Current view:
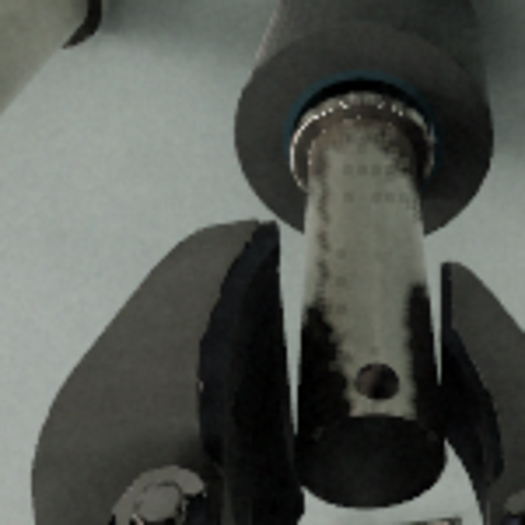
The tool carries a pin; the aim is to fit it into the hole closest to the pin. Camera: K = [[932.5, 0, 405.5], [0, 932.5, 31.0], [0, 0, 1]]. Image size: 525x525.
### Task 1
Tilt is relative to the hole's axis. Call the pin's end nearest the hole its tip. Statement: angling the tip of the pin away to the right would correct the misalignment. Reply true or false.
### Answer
true
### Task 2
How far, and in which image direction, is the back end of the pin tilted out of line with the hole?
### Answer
5° to the right
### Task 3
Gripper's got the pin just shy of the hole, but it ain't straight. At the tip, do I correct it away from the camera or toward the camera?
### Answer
Away
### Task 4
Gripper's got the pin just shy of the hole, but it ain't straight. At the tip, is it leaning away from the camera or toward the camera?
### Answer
Toward
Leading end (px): [361, 149]
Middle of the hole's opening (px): [363, 142]
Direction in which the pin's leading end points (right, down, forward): [-0.06, -0.51, 0.86]
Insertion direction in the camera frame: [0.02, -0.40, 0.92]
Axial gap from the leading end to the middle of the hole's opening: 5.5 mm
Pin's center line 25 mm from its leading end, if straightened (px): [351, 229]
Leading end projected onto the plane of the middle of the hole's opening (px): [363, 134]
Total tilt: 9 deg
